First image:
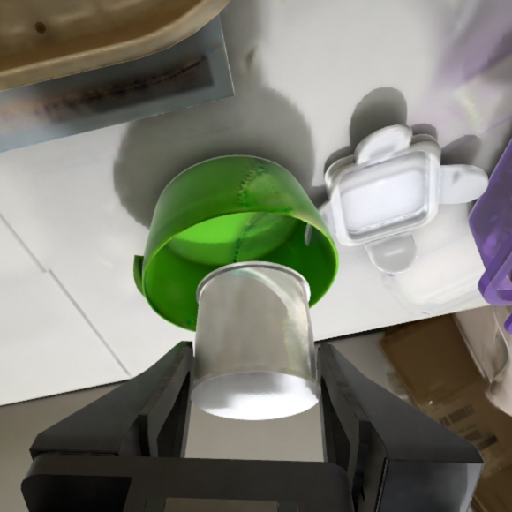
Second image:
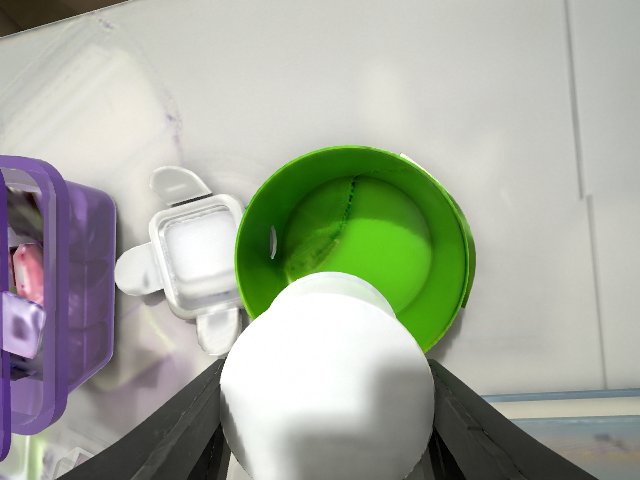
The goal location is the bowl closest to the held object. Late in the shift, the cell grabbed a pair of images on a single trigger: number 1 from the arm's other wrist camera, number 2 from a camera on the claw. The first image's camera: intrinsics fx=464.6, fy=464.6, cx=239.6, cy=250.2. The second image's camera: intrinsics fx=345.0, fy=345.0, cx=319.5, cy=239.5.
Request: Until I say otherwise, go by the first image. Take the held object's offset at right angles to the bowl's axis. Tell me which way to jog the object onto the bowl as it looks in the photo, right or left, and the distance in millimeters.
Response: Left, 4 millimeters
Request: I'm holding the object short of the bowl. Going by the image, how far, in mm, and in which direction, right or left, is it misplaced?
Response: 4 mm, right
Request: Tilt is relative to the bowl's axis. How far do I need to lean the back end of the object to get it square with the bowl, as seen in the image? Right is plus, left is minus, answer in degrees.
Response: 8°
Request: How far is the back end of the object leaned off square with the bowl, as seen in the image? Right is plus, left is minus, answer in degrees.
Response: -8°
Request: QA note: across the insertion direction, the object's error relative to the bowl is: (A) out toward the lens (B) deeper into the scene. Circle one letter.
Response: A
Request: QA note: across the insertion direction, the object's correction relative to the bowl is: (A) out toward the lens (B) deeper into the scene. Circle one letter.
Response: B
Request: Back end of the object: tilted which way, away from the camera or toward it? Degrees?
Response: Away from the camera, 3°
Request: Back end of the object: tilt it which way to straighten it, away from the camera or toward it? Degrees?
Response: Toward the camera, 3°
